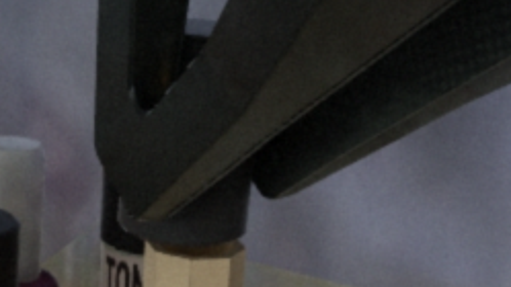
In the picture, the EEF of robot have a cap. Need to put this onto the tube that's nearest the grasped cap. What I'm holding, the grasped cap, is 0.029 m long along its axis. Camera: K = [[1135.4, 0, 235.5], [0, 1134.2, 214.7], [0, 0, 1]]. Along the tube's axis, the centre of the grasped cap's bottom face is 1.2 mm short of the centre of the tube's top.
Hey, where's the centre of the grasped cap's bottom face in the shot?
(182, 228)
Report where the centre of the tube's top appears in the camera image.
(195, 243)
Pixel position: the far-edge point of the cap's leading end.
(183, 209)
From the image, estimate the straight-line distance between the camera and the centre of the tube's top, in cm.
16.1 cm
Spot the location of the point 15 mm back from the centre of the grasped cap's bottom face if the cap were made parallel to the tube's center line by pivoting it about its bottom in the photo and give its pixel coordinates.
(188, 126)
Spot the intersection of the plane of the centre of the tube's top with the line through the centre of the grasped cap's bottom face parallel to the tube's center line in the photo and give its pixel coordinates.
(181, 236)
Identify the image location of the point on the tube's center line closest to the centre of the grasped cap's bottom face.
(195, 235)
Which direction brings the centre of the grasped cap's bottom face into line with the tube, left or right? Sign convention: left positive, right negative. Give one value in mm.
-2.0
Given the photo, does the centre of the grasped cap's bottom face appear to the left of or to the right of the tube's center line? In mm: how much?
left, 2.0 mm
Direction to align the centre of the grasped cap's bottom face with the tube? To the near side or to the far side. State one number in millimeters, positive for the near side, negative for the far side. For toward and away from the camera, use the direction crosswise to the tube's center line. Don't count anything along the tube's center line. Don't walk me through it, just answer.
3.0
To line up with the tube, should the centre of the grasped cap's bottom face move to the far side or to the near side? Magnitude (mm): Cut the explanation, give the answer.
near side, 3.0 mm
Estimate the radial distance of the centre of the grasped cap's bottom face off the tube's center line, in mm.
3.6 mm
